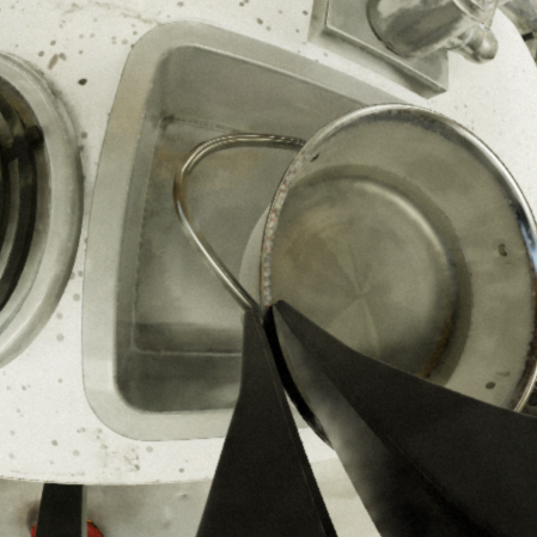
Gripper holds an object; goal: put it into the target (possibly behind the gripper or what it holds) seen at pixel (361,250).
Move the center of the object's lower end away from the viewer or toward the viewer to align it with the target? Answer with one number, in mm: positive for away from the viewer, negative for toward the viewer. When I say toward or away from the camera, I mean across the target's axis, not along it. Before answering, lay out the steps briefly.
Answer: Leading end at (360, 297), target at (361, 250)
Gap along the axis ≈ 13.1 mm
Pushed straight in, it lands at (344, 293)
Its miss has a component of 11.4 px toward the viewer
Scale that way ≈ 1.59 px/mm
Offset = 11.4 / 1.59 = 7.2 mm
Final answer: 7.2
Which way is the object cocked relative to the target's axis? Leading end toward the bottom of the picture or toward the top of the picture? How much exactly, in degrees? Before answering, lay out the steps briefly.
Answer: Leading end at (360, 297)
50 mm back along its center line: (432, 285)
If it were straight, that would be at (443, 313)
The difference has a component of 26.8 px toward the top of the picture
At about 2.79 px/mm, that's 26.8 / 2.79 = 9.6 mm
Its tail end leans asin(9.6 / 50) = 11° that way, so its leading end points toward the bottom of the picture
Final answer: 11° down
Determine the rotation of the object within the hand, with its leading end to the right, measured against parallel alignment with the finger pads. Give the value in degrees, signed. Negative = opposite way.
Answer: -12
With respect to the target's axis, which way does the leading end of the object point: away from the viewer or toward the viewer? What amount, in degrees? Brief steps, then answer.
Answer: If it were straight, the object would be seen about 38° from end-on
It's seen about 31° from end-on
Its tail end leans 38 - 31 = 7° toward the viewer, so its leading end points away from the viewer
Final answer: 7° away
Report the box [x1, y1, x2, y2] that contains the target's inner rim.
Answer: [117, 39, 488, 412]
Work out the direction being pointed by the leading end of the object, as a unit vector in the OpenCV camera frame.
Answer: [-0.41, 0.15, 0.90]
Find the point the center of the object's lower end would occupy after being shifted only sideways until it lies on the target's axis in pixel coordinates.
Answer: (377, 250)
